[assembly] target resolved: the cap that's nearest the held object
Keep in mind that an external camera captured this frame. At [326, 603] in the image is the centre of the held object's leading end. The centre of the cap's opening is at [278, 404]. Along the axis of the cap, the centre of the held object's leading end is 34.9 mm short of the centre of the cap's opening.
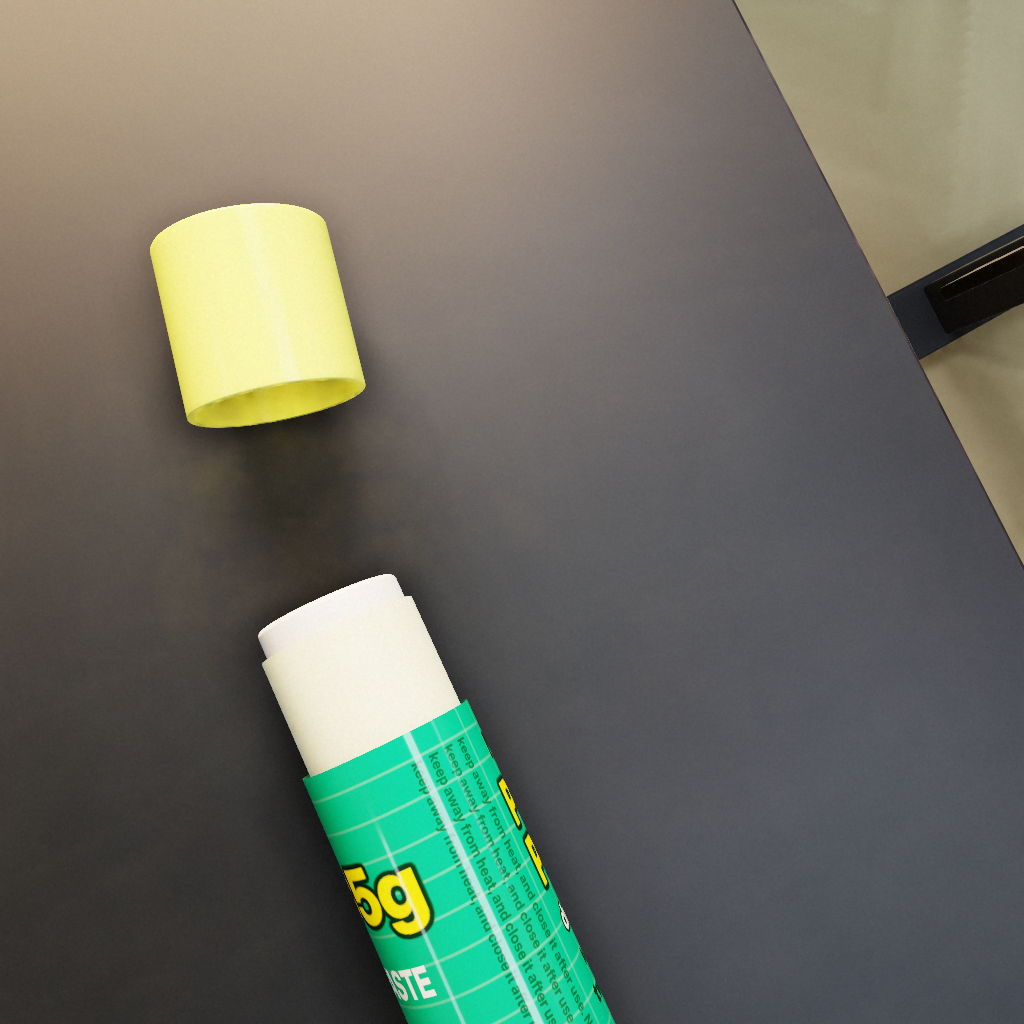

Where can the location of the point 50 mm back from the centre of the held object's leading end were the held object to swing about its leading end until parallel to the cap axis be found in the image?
[394, 894]
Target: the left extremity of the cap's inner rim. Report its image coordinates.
[195, 420]
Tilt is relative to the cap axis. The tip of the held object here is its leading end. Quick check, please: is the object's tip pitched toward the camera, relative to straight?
No
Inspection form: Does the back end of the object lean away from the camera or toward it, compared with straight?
The back end leans 7° toward the camera.
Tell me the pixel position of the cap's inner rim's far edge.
[282, 419]
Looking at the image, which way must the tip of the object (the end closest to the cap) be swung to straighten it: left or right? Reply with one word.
right
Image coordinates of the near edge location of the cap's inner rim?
[274, 386]
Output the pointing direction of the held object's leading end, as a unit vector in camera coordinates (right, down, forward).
[-0.43, -0.90, 0.11]
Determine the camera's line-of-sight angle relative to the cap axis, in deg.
78 degrees
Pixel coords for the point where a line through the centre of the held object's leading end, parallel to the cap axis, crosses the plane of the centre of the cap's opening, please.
[279, 404]
